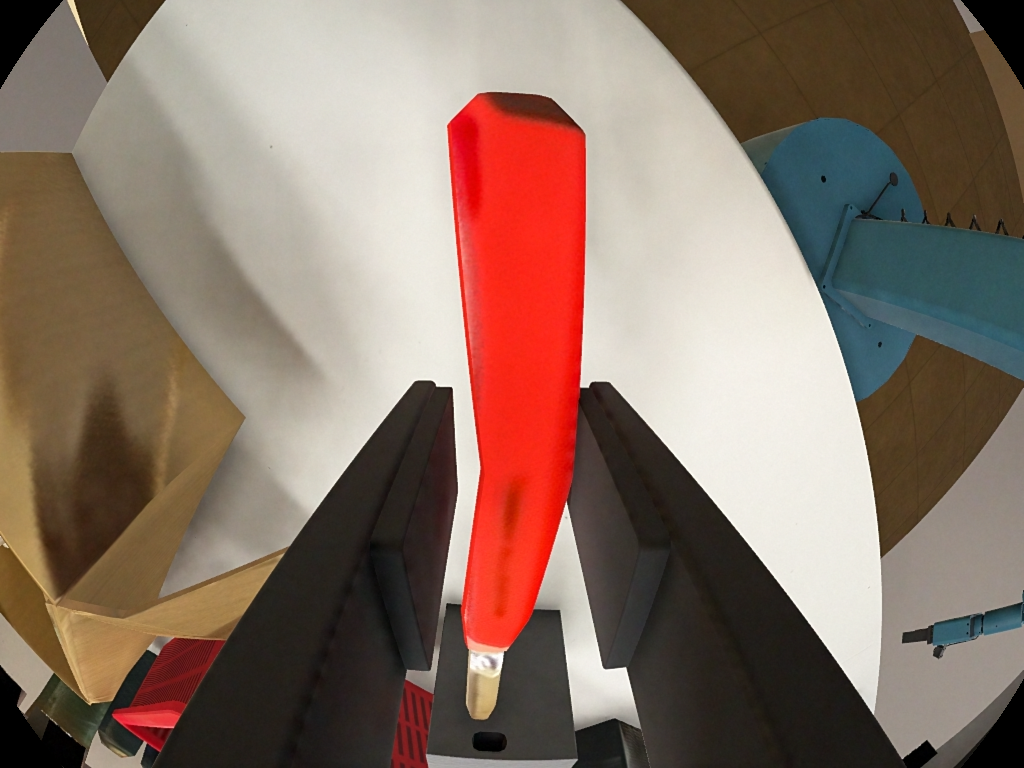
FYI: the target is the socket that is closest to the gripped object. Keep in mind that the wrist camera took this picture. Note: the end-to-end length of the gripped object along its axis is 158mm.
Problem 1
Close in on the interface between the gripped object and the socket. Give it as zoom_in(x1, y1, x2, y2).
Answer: zoom_in(430, 628, 570, 768)
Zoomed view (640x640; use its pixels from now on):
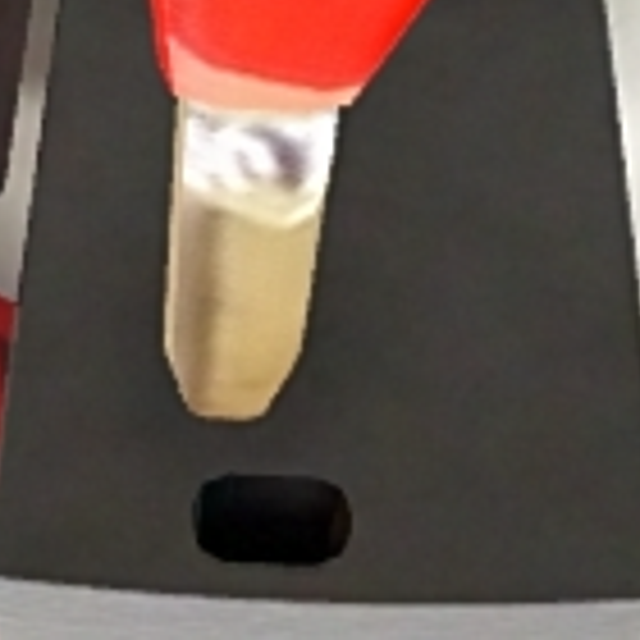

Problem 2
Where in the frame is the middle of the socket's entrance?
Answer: (271, 519)

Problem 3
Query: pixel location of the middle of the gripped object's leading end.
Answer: (226, 396)

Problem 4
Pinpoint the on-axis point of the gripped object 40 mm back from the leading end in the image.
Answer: (248, 85)

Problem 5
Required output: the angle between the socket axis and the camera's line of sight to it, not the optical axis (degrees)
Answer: 20°

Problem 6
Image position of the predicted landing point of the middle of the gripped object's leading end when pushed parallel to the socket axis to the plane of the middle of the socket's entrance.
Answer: (217, 472)

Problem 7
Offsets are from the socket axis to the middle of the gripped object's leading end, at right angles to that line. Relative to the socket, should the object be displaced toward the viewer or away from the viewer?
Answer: Toward the viewer

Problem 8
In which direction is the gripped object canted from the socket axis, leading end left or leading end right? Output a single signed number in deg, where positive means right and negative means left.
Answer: 1

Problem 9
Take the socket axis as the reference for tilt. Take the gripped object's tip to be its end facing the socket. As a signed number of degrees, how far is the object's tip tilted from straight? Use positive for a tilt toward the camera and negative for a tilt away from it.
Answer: +4°

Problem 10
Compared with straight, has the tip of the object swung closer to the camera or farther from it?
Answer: closer
